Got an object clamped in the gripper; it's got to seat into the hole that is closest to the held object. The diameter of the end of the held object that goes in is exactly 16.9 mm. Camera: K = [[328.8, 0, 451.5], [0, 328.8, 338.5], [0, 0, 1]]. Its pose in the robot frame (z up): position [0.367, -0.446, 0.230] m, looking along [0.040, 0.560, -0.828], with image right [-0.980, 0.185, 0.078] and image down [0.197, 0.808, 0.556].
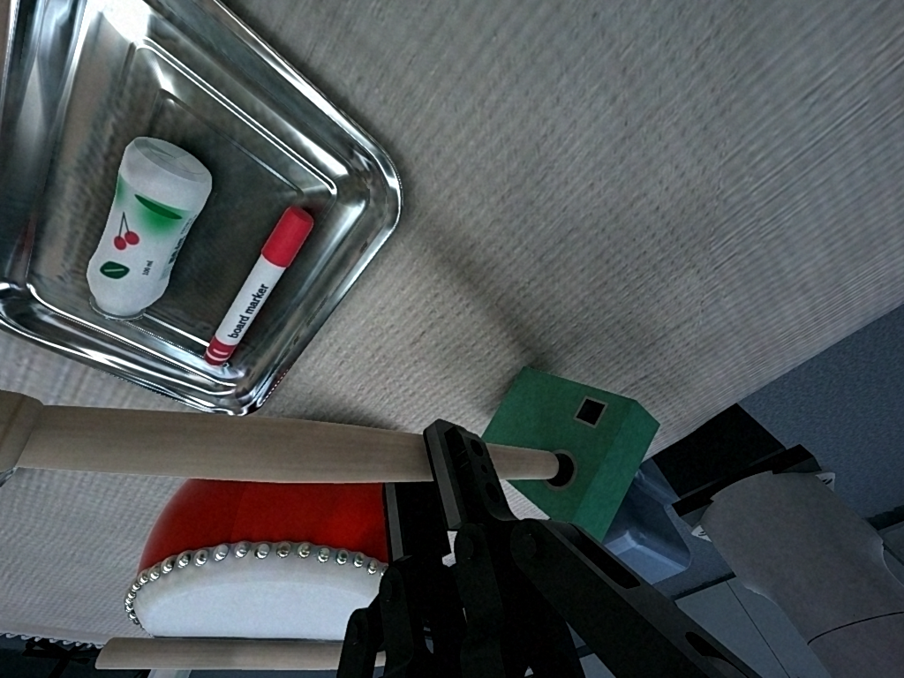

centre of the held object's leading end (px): (547, 464)
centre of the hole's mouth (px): (558, 469)
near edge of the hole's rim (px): (571, 477)
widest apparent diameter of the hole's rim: 34 px
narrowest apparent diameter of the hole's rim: 28 px
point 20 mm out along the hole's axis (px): (540, 457)
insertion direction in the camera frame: [0.72, 0.55, 0.43]
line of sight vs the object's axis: 23°
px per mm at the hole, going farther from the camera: 1.3
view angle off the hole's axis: 38°
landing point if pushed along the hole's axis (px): (554, 468)
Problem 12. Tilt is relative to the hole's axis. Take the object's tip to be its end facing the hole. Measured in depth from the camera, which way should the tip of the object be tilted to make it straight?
Toward the camera
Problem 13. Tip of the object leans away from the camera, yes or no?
Yes
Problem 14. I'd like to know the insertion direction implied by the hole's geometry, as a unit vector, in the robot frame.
[-0.58, 0.82, 0.00]
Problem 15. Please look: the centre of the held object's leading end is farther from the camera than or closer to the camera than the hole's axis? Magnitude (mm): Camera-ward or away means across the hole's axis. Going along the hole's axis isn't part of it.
farther, 3.2 mm
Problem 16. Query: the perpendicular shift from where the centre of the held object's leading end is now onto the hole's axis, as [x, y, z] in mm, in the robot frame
[-2.4, -1.7, 1.9]
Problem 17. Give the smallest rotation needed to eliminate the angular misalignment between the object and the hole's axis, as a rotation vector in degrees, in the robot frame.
[19, 13, 1]
